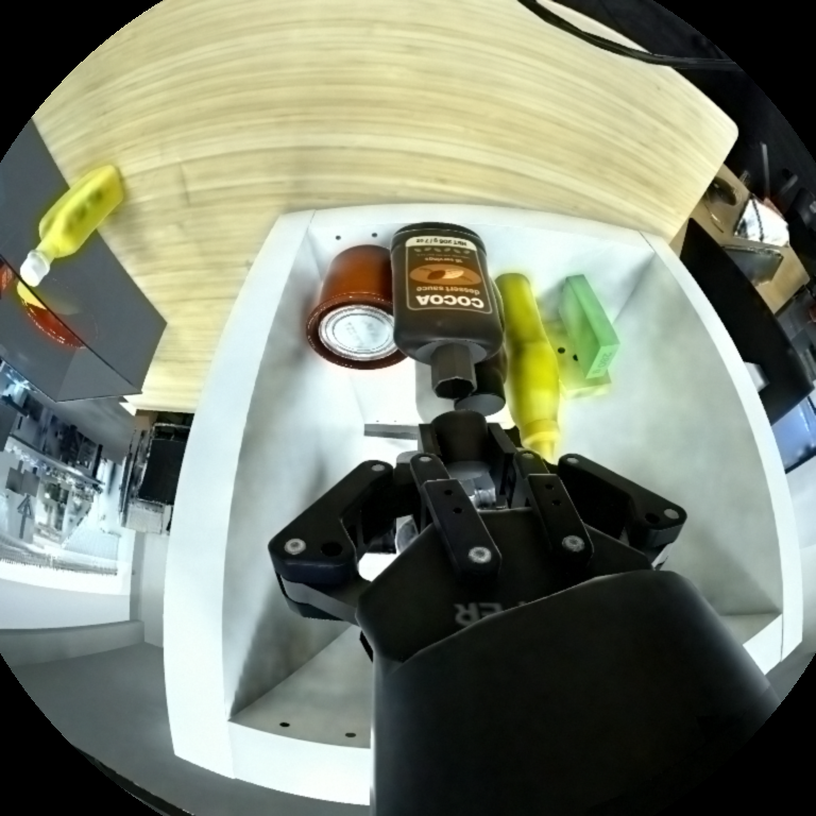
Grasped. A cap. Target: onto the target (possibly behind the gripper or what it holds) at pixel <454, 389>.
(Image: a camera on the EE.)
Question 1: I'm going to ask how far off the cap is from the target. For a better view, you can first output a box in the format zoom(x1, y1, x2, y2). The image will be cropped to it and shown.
zoom(380, 340, 550, 510)
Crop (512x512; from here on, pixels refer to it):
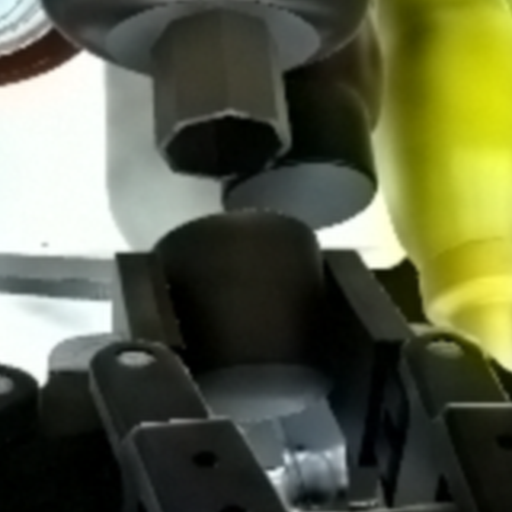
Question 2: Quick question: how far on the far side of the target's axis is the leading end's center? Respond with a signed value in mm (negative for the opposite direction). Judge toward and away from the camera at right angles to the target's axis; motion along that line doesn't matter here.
0.0
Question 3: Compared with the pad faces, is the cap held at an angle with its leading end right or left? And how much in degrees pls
0 degrees
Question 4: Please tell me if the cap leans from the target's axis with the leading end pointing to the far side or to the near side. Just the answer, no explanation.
far side
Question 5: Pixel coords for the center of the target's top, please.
(223, 148)
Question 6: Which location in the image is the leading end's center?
(233, 253)
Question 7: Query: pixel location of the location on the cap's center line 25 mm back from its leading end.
(246, 387)
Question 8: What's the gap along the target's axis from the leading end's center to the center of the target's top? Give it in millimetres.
21.4 mm
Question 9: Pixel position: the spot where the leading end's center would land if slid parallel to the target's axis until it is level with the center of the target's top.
(224, 148)
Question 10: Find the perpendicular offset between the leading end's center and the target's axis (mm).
0.1 mm
